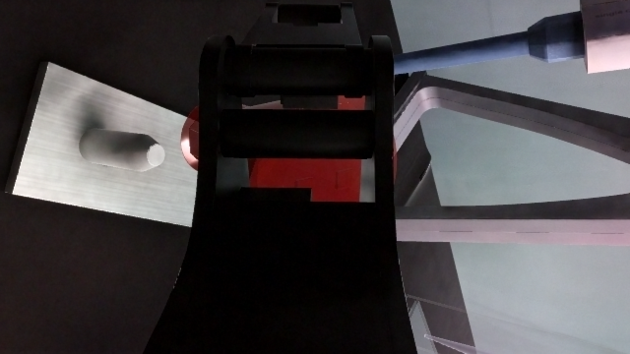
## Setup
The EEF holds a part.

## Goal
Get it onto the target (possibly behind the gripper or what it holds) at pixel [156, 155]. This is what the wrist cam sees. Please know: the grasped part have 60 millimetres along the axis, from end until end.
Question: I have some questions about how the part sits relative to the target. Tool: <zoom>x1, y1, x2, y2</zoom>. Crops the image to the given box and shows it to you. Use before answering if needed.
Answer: <zoom>120, 40, 270, 190</zoom>
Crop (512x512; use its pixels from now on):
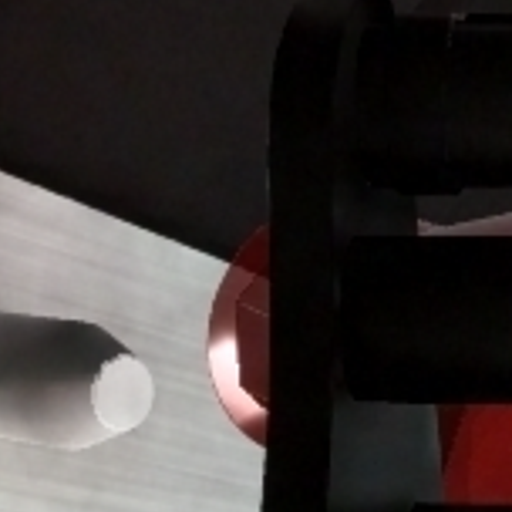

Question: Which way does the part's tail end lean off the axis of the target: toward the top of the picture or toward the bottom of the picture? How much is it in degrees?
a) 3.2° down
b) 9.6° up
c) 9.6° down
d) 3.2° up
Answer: c

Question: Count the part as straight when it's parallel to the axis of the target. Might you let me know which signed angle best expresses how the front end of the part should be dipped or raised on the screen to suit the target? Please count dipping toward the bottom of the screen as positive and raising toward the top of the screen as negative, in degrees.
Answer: +9.6°

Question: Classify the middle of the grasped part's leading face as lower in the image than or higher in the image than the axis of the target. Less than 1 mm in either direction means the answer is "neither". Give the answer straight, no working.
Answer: higher

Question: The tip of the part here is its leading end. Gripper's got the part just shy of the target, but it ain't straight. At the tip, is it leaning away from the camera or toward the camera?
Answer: Away

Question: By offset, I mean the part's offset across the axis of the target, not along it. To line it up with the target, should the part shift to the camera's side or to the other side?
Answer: the camera's side

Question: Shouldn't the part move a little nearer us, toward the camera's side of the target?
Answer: Yes

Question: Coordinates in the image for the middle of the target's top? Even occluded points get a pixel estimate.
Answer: [125, 392]

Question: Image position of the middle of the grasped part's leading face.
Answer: [328, 330]

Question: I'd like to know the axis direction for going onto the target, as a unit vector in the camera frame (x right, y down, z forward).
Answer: [-0.81, -0.12, 0.57]

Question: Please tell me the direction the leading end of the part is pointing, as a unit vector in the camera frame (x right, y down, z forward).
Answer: [-0.63, -0.27, 0.73]

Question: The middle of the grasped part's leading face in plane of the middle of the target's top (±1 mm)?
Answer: no

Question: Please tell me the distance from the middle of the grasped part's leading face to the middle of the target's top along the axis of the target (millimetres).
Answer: 25 mm

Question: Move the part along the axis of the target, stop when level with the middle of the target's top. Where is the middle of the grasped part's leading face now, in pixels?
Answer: [163, 312]
